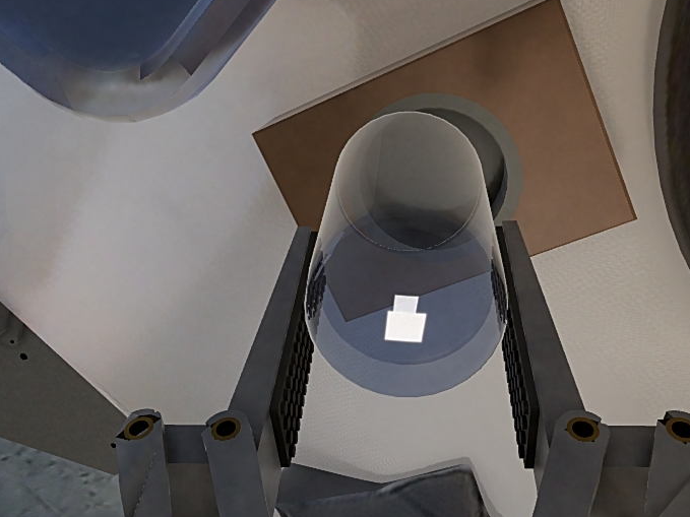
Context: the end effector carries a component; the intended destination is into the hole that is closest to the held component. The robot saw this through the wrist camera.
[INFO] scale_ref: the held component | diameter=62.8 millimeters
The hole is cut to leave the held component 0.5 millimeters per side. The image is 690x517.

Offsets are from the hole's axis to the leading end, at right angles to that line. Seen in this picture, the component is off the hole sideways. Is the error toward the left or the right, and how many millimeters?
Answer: Toward the left, 10.0 mm

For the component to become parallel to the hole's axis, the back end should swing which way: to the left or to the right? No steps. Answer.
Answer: left

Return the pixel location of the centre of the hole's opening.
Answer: (432, 181)

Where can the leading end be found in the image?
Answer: (408, 184)

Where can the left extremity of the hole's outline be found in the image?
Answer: (360, 168)

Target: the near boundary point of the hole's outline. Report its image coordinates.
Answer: (446, 108)

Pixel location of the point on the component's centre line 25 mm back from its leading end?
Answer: (407, 202)

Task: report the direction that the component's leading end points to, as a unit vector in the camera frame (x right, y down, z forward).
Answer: [0.08, -0.34, 0.94]

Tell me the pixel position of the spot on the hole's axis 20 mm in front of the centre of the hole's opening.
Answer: (430, 194)

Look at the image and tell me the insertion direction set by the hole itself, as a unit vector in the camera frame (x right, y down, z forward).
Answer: [0.14, -0.33, 0.93]

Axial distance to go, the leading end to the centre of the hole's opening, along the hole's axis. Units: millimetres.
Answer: 7.5 mm

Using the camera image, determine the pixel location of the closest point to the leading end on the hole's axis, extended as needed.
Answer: (431, 186)
